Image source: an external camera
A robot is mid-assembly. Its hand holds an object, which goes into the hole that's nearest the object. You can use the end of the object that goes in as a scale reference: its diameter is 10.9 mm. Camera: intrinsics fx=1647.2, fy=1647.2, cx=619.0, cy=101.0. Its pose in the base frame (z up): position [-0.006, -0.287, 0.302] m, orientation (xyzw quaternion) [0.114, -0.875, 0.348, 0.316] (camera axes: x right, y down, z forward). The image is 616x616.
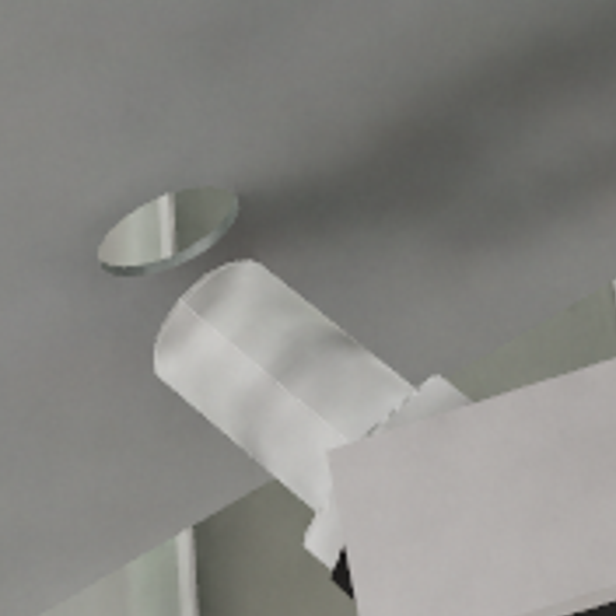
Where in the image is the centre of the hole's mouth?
[169, 231]
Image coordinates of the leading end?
[205, 316]
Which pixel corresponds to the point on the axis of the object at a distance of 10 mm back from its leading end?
[299, 394]
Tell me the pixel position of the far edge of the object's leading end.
[221, 345]
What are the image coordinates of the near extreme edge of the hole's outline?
[153, 198]
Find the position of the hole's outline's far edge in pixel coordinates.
[183, 261]
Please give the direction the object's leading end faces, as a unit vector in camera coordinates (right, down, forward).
[-0.78, -0.53, 0.34]
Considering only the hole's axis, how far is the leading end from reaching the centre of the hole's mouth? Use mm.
8 mm
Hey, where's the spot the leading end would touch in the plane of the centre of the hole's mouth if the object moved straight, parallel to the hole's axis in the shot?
[164, 232]
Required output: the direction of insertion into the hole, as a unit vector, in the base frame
[0.51, -0.85, -0.14]
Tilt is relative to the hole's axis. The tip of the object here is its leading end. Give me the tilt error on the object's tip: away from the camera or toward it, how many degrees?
Away from the camera, 4°
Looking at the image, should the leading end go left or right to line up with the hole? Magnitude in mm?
0 mm
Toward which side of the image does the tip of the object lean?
Left
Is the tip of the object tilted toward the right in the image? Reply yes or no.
no
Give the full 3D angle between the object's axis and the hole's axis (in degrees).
21
